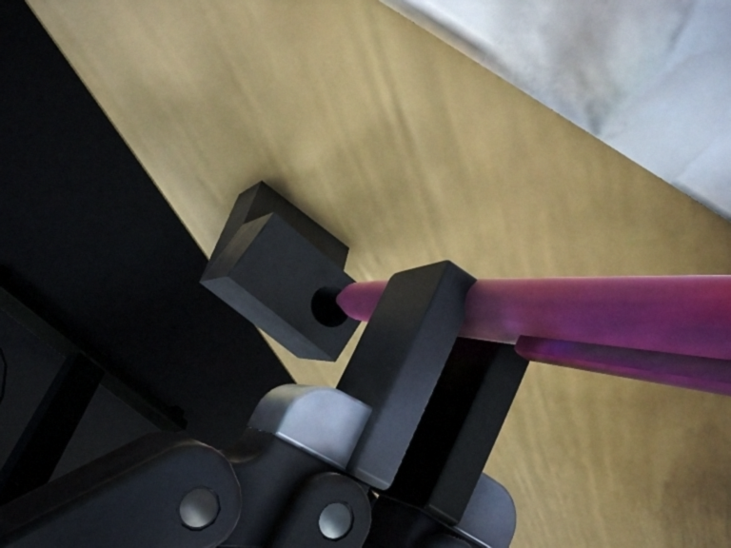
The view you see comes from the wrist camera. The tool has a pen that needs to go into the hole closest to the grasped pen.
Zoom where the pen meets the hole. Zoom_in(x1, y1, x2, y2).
zoom_in(260, 190, 440, 370)
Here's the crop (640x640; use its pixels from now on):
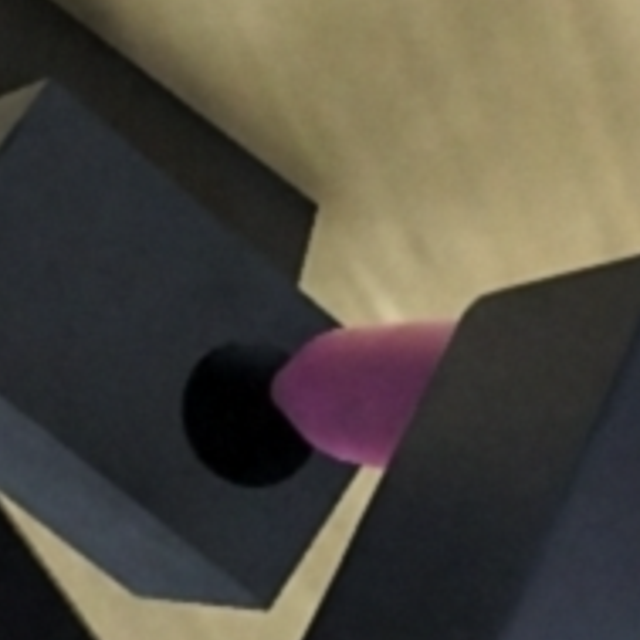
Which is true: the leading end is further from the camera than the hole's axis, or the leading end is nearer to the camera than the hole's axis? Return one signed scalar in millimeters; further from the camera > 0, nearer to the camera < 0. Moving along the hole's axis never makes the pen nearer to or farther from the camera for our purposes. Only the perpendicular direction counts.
-1.7
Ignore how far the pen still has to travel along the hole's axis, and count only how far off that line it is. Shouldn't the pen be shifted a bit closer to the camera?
No
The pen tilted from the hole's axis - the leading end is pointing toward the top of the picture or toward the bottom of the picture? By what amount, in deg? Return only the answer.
3 deg up
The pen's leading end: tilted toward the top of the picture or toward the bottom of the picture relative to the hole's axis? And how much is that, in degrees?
3 deg up
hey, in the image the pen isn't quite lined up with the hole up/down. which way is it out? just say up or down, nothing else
up
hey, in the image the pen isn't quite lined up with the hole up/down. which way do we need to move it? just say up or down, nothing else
down
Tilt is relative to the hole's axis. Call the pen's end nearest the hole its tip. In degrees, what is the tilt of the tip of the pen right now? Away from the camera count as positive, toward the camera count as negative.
+7°
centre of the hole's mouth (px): (252, 413)
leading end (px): (288, 390)
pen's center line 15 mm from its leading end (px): (360, 395)
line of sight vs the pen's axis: 20 deg
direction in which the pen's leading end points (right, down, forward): [-0.37, 0.01, 0.93]
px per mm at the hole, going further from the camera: 11.5
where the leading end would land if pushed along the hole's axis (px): (231, 394)
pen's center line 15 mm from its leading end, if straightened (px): (383, 383)
